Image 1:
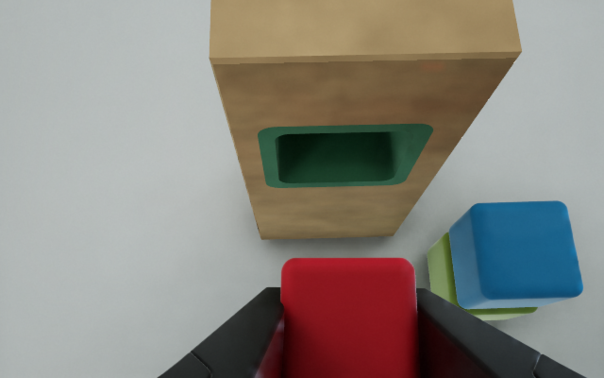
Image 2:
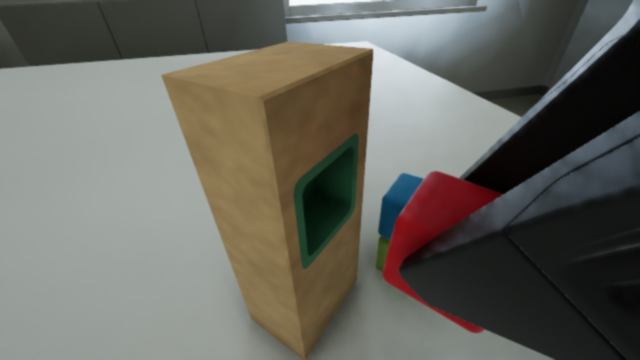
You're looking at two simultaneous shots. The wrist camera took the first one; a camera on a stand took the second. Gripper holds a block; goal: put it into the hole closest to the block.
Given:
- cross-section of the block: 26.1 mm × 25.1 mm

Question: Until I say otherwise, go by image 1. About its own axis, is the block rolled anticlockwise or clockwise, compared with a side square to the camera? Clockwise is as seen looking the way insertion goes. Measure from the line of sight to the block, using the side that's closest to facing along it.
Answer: Clockwise

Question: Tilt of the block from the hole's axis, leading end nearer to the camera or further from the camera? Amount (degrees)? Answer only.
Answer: 3° nearer

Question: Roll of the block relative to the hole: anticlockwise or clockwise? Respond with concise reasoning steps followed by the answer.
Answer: Across its leading end, its midline runs from (286, 264) to (403, 264)
Matched to the hole, that would run from (285, 264) to (403, 264)
So it's rolled about 2° anticlockwise
So: Anticlockwise

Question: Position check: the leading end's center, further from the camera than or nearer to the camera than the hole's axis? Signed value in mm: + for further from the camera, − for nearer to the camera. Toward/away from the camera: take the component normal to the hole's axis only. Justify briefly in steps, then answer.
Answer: Image 1: leading end at (344, 264), hole at (340, 160)
Image 2: leading end at (404, 223), hole at (331, 201)
Let g be the gap along the axis, d the offset away from image 1's camera, and s the offset to the right in image 1
s ≈ -0.2 mm
In image 1 it looks 21.6 mm out along the axis: 0.93 g + 0.37 d = 21.6
In image 2 it looks -2.0 mm across the axis (down is positive): 0.63 d - 0.78 s = -2.0
Solving: g = 24.6 mm, d = -3.4 mm
So: -3.4

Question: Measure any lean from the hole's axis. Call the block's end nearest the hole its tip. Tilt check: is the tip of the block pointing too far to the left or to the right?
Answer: right

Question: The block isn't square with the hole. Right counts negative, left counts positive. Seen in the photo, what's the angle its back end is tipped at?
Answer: 2°

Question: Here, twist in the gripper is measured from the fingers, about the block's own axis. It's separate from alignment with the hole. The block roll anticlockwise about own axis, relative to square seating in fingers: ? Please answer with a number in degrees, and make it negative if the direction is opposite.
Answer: 2
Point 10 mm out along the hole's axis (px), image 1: (342, 202)
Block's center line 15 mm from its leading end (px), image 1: (346, 339)
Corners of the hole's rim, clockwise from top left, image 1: (274, 134), (416, 131), (392, 180), (279, 183)
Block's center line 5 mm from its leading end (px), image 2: (421, 231)
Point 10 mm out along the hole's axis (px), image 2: (358, 212)
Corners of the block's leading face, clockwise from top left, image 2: (430, 165), (411, 226), (378, 280), (393, 219)
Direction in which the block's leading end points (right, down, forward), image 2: [-0.81, -0.37, 0.46]
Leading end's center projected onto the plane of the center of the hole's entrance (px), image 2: (330, 194)
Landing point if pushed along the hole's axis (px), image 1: (338, 154)

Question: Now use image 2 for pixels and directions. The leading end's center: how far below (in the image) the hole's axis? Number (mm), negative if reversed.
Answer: -2.0
